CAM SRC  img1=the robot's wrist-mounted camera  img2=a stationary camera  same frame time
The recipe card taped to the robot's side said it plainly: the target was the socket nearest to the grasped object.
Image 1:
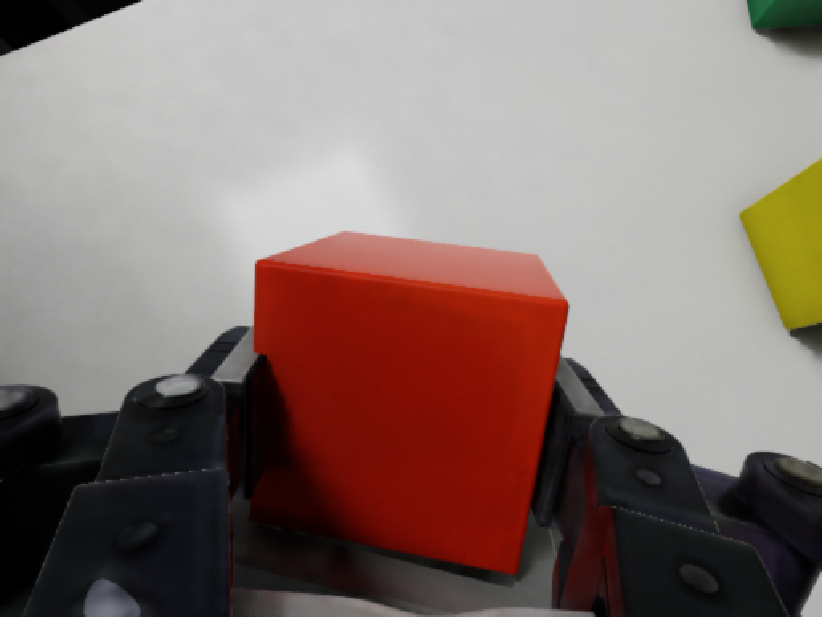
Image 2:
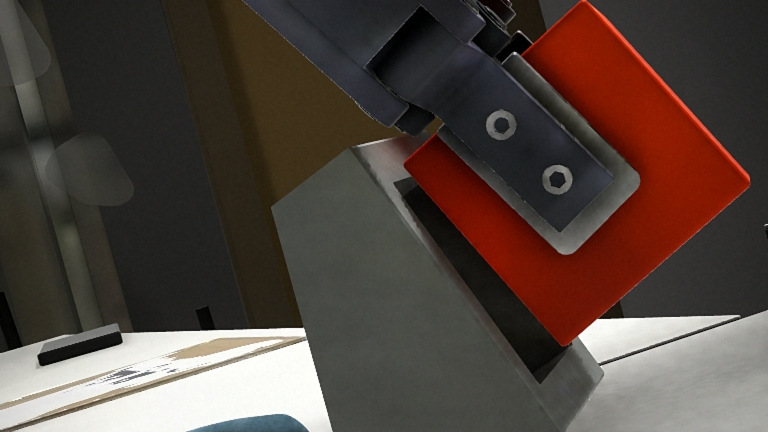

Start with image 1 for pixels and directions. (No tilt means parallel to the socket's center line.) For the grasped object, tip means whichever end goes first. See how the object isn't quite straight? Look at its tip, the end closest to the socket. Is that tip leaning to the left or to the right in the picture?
Right
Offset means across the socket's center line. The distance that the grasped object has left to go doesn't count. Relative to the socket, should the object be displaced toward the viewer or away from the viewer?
Away from the viewer
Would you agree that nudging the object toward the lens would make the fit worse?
Yes
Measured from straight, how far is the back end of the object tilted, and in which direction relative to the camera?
5°, toward the camera
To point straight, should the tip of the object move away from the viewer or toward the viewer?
toward
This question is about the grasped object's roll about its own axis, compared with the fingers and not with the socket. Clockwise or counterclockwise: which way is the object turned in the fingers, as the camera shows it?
clockwise
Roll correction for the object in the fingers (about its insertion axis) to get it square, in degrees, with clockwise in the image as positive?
-10°
